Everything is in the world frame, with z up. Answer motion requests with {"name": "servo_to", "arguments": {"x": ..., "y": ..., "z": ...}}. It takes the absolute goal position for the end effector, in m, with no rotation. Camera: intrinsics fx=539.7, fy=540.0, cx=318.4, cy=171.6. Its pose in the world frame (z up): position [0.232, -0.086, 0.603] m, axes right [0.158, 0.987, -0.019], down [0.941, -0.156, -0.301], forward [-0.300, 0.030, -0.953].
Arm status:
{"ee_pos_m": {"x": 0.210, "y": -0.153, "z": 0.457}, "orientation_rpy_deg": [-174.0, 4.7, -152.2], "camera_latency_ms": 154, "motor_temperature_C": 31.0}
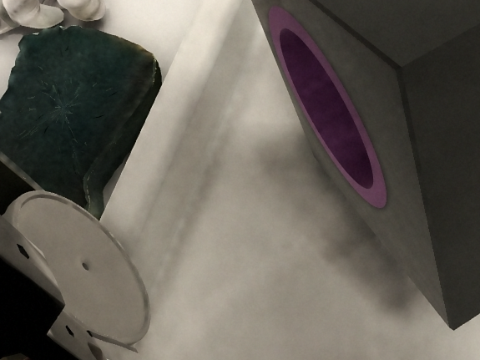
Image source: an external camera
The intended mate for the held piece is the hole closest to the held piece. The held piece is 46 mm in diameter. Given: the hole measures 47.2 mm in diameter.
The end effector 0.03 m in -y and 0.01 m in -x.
{"name": "servo_to", "arguments": {"x": 0.200, "y": -0.183, "z": 0.457}}

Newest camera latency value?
154 ms
